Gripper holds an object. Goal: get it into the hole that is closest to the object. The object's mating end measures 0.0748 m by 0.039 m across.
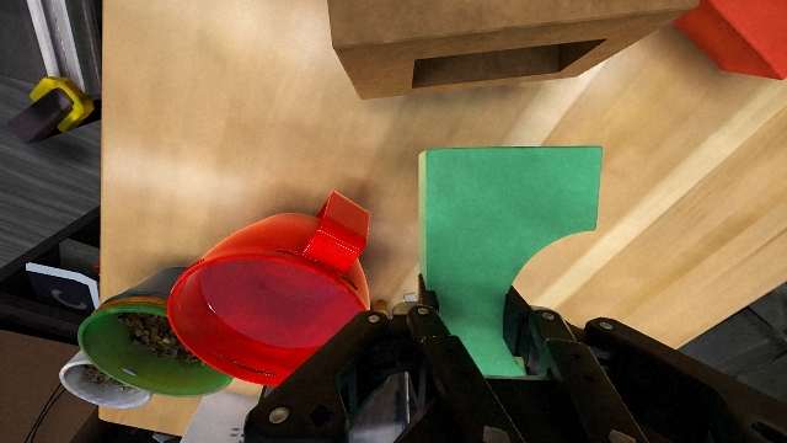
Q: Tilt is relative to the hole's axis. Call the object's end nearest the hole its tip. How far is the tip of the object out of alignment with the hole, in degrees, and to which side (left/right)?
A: 5 degrees, right
